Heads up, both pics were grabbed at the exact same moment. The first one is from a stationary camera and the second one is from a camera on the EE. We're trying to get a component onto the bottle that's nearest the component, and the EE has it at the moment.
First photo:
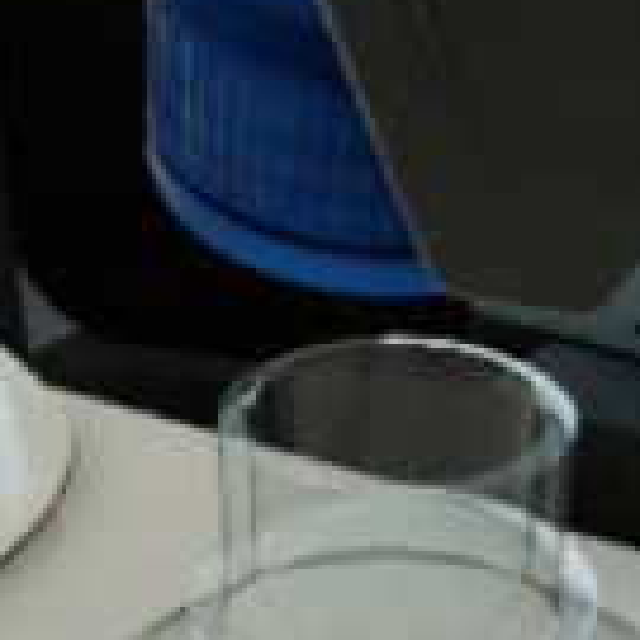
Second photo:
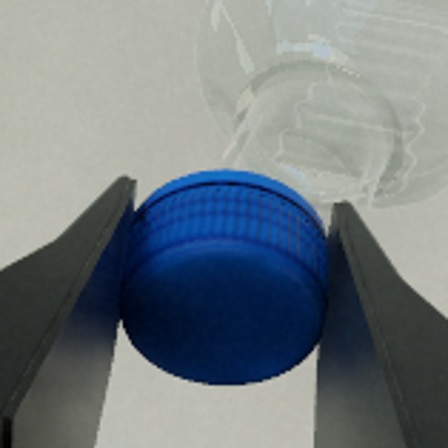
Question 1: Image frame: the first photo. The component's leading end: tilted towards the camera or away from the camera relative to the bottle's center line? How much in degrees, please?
Away, 16°
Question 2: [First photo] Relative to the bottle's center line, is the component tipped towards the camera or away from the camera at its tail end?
Towards
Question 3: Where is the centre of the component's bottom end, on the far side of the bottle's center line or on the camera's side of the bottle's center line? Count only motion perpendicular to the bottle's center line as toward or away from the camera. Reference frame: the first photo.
Far side
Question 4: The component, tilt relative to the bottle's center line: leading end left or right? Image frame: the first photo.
Left
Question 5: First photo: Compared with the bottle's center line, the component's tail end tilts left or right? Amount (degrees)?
Right, 6°
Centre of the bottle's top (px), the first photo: [393, 409]
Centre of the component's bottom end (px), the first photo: [373, 152]
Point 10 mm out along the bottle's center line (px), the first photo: [395, 285]
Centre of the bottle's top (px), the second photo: [292, 190]
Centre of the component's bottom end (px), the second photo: [227, 248]
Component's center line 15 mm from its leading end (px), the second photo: [223, 315]
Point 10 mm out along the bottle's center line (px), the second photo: [275, 226]
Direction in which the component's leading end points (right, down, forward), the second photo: [0.06, -0.52, 0.85]
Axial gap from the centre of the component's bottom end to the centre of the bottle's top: 18.0 mm
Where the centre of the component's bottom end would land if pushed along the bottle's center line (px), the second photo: [261, 182]
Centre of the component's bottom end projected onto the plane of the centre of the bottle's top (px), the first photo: [372, 376]
